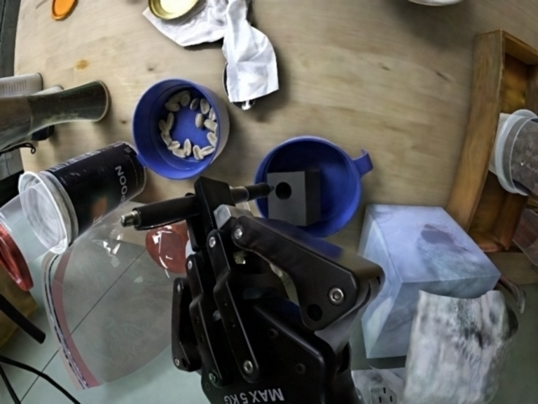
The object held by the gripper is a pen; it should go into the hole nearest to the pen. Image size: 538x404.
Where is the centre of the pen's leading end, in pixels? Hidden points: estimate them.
(273,187)
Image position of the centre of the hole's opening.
(283,191)
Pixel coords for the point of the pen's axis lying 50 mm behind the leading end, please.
(239,195)
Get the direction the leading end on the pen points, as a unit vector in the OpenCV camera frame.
[0.49, -0.15, 0.86]
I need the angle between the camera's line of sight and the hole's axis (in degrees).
30°
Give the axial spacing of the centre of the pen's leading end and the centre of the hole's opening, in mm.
18.2 mm
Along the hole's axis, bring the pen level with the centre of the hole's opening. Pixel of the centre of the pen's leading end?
(283,187)
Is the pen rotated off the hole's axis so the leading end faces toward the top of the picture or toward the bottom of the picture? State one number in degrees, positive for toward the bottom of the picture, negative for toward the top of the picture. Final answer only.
-4
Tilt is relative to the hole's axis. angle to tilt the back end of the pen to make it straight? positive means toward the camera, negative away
-3°
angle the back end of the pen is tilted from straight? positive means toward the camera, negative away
+3°
